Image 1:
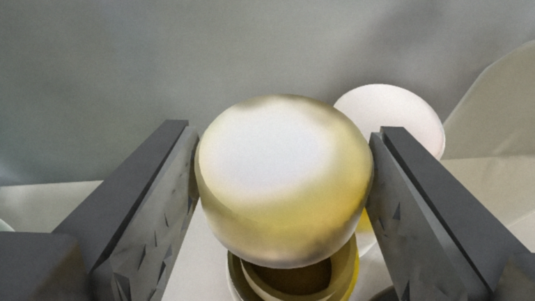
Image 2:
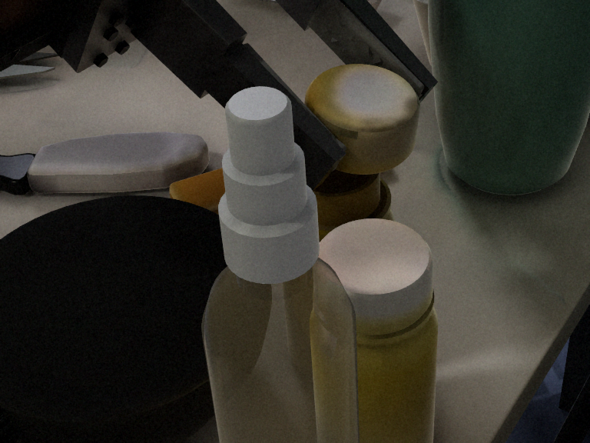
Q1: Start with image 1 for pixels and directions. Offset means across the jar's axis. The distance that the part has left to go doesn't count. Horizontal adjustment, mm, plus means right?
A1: 5.1 mm

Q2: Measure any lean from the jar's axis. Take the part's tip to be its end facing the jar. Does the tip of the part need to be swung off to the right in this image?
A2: No.

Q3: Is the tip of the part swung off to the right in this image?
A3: Yes.

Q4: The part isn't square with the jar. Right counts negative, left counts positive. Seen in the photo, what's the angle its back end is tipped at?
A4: 2°

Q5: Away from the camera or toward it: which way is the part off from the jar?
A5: away

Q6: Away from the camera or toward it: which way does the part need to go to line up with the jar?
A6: toward

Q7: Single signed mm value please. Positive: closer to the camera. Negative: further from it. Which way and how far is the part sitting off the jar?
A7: -4.8

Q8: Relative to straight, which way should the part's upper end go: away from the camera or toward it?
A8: Its upper end should go toward the camera.
